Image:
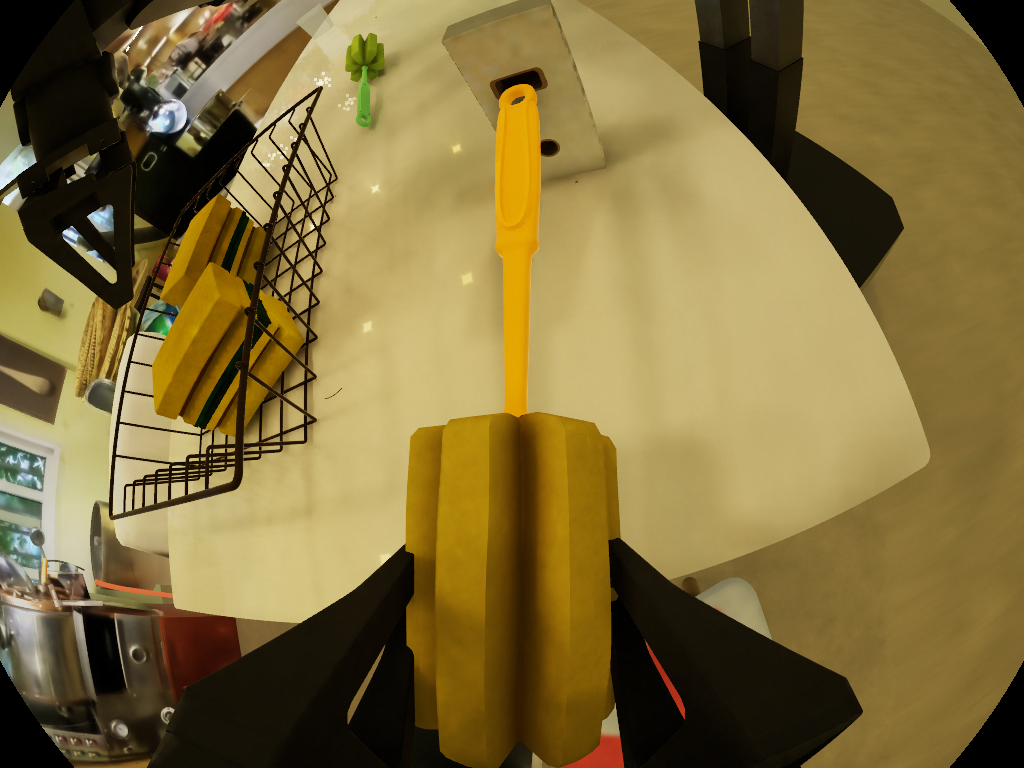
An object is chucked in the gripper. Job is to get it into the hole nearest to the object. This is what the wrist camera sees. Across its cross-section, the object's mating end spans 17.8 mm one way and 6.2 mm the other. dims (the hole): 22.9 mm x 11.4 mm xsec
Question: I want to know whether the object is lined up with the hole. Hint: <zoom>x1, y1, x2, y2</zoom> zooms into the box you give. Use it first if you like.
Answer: <zoom>450, 20, 580, 150</zoom>
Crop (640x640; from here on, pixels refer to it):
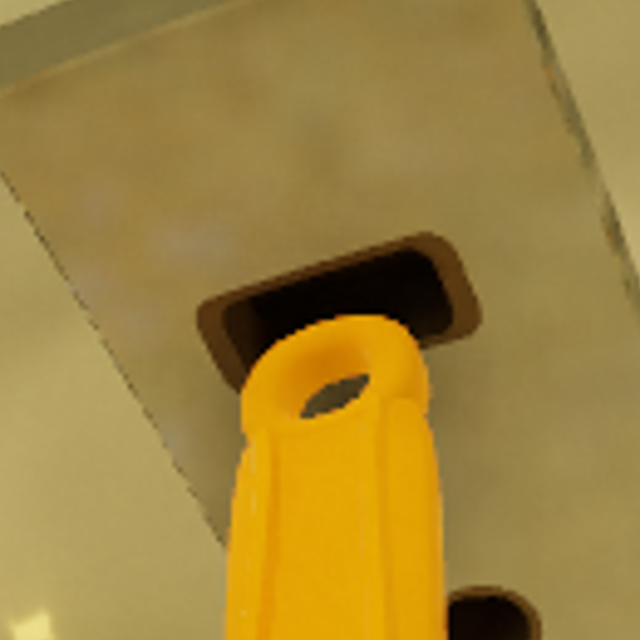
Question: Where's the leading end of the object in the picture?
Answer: (334, 339)
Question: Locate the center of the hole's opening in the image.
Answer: (338, 316)
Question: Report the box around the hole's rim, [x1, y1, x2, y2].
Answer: [223, 249, 452, 382]
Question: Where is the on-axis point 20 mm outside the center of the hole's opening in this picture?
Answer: (336, 409)
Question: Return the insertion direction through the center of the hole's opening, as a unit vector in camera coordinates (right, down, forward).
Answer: [0.02, -0.95, 0.32]
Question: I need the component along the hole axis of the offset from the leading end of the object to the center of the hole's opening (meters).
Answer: 0.009 m
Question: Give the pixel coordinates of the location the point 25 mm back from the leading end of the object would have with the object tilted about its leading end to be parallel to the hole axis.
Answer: (331, 466)
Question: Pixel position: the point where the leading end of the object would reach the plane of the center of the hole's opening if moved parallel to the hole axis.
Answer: (335, 300)
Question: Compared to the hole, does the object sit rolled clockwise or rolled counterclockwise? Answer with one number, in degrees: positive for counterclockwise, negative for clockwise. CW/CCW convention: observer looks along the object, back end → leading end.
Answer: 0.0
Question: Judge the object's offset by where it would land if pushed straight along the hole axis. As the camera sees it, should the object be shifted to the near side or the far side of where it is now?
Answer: the far side
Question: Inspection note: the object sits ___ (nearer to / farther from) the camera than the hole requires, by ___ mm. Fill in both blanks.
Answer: Nearer to, 2 mm
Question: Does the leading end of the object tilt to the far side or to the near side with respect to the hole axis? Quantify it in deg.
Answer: near side, 0.1°
